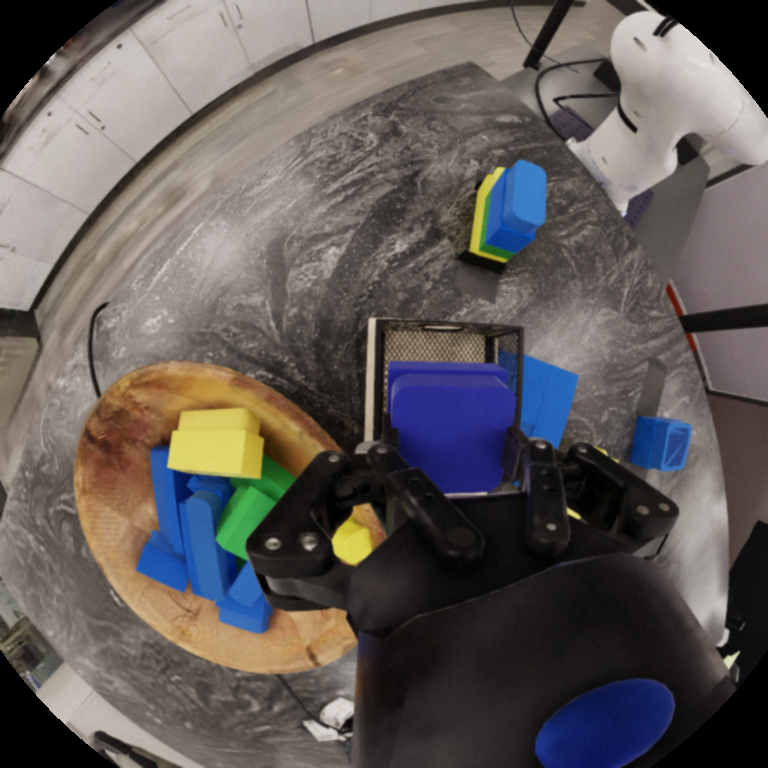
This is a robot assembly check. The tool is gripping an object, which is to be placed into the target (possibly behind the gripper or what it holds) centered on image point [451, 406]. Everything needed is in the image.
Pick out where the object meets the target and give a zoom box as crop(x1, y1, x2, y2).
crop(240, 270, 540, 570)
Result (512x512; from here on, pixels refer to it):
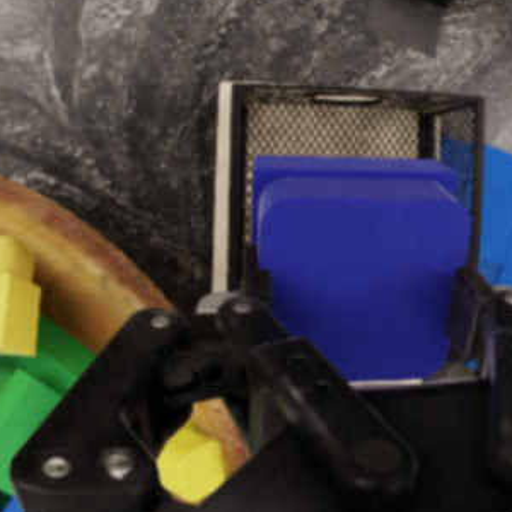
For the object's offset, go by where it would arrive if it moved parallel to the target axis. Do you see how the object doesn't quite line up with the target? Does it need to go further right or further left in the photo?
It needs to go further right.
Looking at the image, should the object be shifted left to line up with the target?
No
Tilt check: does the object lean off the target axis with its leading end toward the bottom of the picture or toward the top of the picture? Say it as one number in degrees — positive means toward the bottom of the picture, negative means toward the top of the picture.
-15
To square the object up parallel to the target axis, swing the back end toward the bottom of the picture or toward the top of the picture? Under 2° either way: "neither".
Up
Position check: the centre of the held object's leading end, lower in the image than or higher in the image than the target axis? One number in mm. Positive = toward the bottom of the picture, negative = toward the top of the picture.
3.0
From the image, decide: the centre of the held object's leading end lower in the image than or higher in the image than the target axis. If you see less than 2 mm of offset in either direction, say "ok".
Lower
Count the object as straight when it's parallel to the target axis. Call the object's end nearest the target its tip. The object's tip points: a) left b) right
b
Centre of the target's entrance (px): (361, 232)
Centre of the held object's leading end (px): (342, 245)
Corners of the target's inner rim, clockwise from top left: (240, 86), (477, 99), (462, 359), (233, 366)
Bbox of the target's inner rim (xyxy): [233, 86, 477, 366]
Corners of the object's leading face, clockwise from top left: (252, 154), (439, 159), (416, 322), (249, 324)
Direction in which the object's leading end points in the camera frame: [0.01, -0.31, 0.95]
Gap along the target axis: 13.8 mm
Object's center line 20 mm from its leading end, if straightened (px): (355, 254)
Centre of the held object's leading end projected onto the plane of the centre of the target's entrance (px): (334, 240)
